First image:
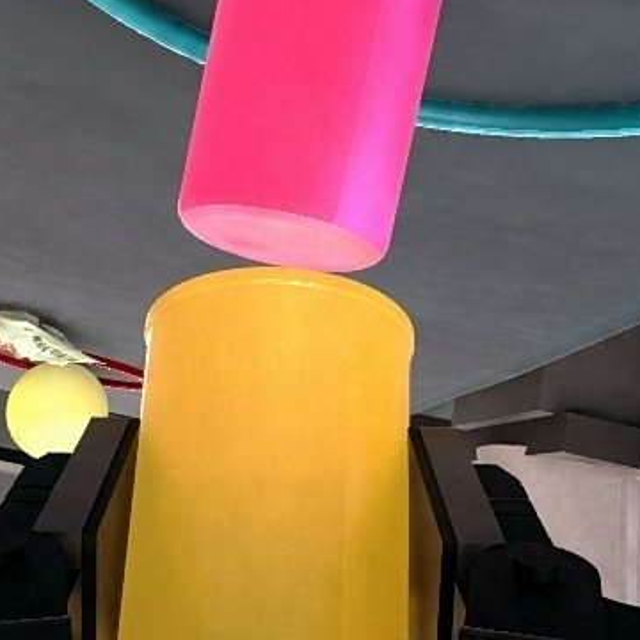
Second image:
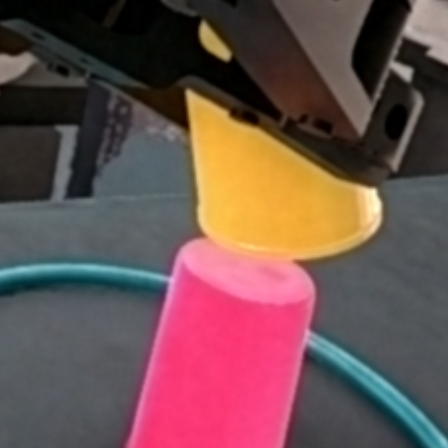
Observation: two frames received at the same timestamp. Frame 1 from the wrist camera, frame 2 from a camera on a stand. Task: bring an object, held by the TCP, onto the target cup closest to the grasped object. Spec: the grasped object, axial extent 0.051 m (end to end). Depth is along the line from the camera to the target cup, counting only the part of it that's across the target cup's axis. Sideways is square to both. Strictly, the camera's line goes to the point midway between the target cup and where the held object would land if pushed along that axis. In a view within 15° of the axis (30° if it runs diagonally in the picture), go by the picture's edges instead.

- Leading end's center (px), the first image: (280, 334)
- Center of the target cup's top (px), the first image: (279, 244)
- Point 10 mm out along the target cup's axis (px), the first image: (264, 317)
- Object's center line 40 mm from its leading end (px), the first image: (263, 630)
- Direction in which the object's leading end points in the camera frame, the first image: [0.04, -0.83, 0.55]
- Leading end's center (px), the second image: (286, 213)
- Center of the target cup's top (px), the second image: (246, 265)
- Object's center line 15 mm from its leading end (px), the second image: (280, 151)
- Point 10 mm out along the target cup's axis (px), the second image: (257, 223)
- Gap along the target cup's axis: 0.0097 m
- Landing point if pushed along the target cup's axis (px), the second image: (276, 253)
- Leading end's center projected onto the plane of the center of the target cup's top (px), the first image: (293, 268)

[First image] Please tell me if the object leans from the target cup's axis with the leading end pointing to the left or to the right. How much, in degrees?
Left, 7°

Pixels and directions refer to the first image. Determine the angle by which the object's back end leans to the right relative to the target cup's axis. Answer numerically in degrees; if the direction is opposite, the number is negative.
7

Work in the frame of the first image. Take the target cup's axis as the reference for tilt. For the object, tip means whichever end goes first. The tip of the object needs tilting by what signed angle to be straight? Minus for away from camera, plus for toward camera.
+18°

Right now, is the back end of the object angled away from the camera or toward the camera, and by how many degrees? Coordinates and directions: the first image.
Toward the camera, 18 degrees

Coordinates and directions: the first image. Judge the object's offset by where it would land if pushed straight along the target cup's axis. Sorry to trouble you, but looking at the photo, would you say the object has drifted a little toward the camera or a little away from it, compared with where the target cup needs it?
away

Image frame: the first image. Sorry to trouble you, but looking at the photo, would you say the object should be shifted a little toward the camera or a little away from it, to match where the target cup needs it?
toward

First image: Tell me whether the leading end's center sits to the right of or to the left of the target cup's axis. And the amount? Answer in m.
Right, 0.0025 m

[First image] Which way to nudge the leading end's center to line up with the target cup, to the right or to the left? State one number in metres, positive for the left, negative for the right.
0.0025

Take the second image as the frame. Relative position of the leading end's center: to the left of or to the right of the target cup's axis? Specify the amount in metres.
Right, 0.0053 m

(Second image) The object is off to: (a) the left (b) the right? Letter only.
b
